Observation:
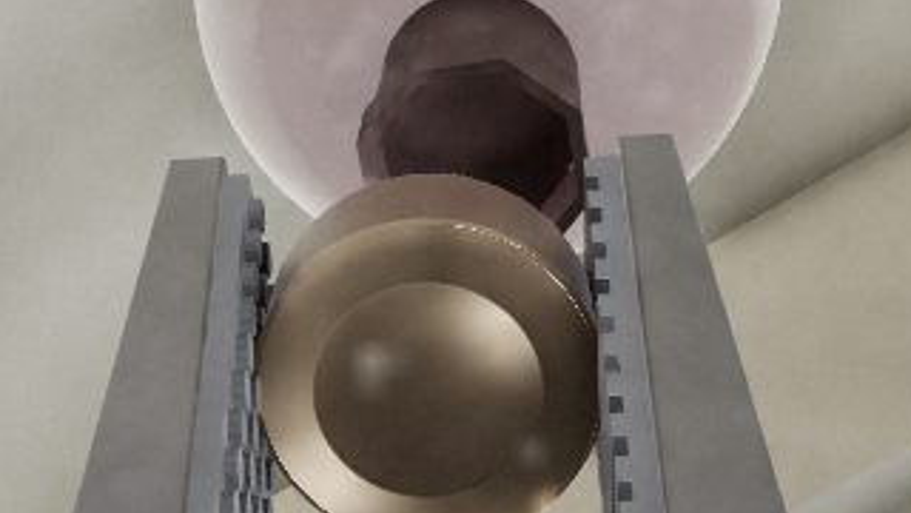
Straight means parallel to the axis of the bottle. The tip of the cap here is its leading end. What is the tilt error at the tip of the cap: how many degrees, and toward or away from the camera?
6° away from the camera
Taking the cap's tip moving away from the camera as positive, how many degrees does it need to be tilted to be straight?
-6°
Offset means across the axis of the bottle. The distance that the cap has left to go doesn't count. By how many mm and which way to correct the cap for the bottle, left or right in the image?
2.7 mm right
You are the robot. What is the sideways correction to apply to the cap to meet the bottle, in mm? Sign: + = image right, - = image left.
+2.7 mm
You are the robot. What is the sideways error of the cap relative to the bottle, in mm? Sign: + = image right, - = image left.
-2.7 mm
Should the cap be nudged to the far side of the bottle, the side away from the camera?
No
